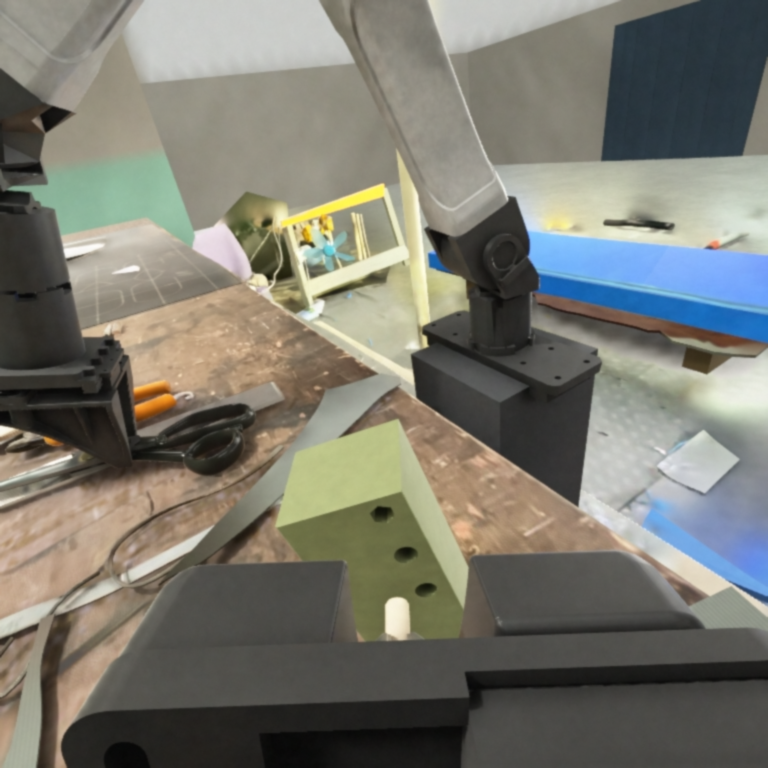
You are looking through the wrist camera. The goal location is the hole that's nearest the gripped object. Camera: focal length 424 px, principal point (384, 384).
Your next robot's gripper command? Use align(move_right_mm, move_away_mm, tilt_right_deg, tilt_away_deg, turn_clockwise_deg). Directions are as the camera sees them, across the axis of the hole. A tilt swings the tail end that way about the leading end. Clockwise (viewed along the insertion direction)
align(3.9, -4.5, 1, -13, 0)
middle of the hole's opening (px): (406, 555)
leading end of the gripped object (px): (397, 600)
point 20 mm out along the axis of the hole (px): (408, 605)
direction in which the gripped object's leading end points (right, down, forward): [0.00, -0.69, 0.73]
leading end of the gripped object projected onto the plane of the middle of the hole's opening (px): (396, 562)
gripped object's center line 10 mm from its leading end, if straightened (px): (397, 628)
